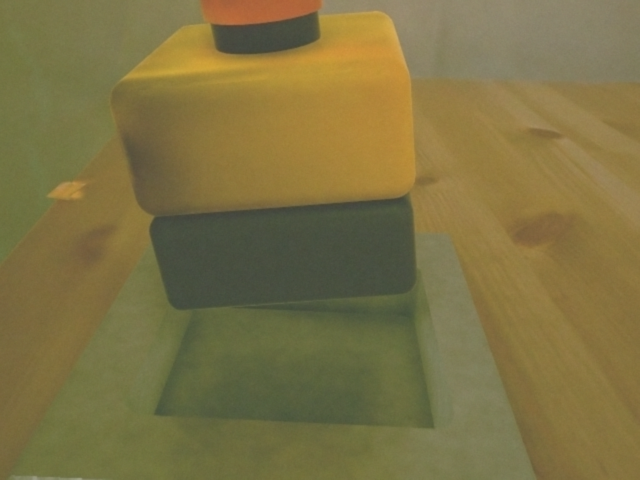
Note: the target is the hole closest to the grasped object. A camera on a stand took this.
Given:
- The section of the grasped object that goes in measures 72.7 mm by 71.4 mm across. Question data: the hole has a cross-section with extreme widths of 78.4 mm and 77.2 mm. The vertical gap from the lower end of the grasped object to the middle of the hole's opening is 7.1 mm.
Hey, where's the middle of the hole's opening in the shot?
[298, 324]
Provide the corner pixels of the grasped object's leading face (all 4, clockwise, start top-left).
[216, 209], [399, 192], [417, 296], [168, 315]
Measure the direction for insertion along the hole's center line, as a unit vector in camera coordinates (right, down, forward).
[-0.03, 0.90, 0.45]
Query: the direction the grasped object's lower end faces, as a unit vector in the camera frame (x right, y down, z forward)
[0.12, 0.88, 0.46]
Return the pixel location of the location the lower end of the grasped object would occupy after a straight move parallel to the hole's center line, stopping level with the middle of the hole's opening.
[299, 264]
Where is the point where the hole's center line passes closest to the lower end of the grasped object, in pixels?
[298, 303]
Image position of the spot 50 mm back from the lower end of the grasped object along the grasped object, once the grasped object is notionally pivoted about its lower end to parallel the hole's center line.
[302, 93]
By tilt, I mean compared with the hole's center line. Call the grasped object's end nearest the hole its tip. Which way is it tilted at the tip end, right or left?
right
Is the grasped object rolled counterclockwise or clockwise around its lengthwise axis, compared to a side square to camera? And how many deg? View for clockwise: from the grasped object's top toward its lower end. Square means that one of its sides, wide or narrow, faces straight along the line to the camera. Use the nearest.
clockwise, 8°
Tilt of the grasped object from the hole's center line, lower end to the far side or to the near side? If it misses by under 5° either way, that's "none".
none
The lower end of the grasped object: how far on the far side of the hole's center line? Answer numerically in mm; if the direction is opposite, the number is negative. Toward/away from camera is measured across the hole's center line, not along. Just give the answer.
35.4
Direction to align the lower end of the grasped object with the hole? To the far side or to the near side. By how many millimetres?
near side, 35.4 mm
